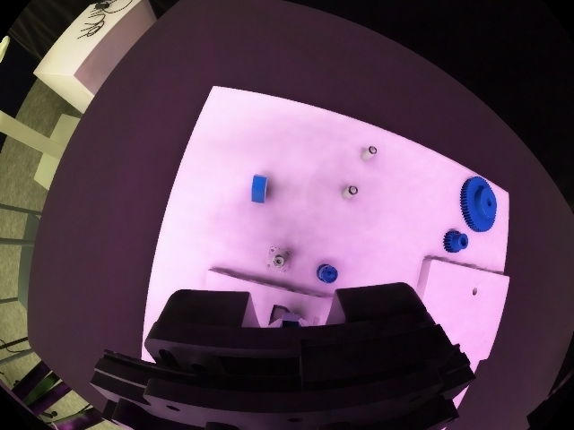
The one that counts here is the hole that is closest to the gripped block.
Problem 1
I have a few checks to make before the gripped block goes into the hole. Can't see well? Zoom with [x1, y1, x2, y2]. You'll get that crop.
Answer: [250, 280, 350, 380]
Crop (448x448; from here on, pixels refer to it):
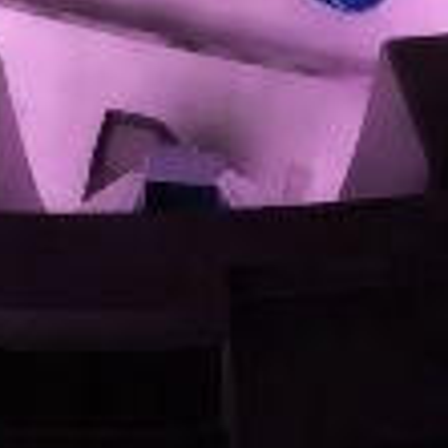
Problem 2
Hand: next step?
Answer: Tilt the gripped block's tail end 4 deg to the right, pivoting on its leading end. Roll it 9 deg clockwise, as seen from its tail end. Move the gripped block 7 mm to the left and 3 mm toward the viewer. Then slide it straight in.
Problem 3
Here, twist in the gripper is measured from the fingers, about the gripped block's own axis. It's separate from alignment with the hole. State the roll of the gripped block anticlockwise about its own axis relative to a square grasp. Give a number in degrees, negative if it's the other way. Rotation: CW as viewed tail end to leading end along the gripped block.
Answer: -6
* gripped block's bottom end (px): (177, 189)
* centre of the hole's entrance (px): (131, 178)
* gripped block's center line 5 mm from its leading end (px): (178, 199)
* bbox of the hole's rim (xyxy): [93, 124, 166, 225]
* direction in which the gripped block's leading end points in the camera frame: [-0.01, 0.12, 0.99]
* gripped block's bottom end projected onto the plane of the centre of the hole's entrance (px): (176, 187)
